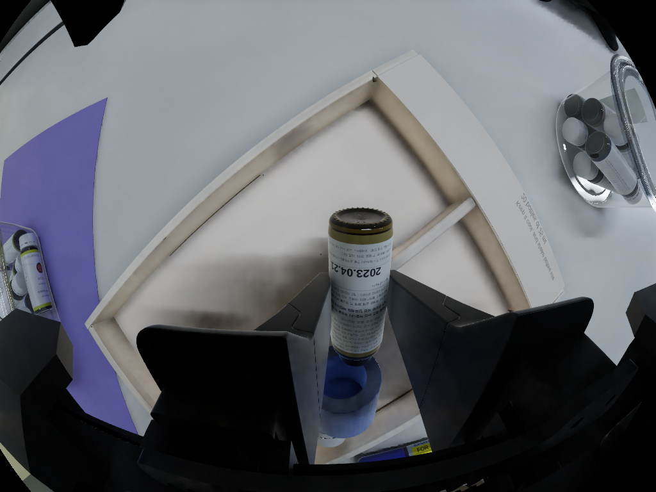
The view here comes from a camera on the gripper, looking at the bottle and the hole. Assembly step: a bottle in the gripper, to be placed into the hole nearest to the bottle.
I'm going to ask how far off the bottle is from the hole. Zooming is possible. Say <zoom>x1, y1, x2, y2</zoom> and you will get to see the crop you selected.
<zoom>230, 180, 480, 430</zoom>
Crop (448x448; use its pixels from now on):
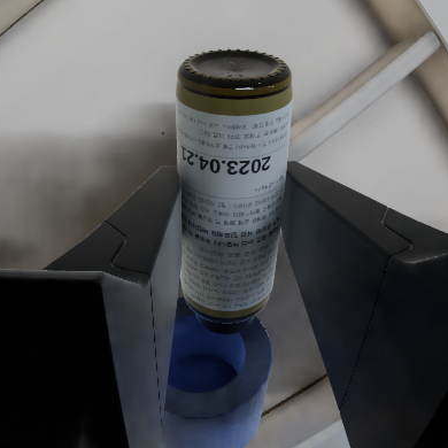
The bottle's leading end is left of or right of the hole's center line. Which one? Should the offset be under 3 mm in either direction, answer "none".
Right
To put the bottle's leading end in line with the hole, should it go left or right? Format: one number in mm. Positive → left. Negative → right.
+7
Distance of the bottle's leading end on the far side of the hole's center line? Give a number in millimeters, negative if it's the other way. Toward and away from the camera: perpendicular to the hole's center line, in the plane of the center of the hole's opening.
+11
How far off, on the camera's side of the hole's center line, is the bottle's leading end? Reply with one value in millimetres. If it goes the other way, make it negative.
-11
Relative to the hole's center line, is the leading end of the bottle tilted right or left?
Left
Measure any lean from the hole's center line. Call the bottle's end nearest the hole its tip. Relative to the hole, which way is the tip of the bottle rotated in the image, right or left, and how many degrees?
Left, 2 degrees
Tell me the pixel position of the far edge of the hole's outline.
[198, 314]
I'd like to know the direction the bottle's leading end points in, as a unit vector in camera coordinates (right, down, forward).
[0.03, 0.91, 0.41]
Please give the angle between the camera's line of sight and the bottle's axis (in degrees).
42
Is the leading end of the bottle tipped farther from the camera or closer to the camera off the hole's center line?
Closer
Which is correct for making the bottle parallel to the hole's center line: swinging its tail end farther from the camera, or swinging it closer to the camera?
Closer
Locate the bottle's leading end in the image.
[225, 312]
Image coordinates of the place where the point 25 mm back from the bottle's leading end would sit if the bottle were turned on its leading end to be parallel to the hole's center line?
[225, 254]
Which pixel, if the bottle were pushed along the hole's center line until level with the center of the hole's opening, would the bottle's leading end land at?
[225, 318]
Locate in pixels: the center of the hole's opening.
[198, 351]
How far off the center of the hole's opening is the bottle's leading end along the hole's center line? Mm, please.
3 mm
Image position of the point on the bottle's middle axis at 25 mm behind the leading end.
[228, 242]
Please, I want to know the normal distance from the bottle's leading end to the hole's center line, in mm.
13
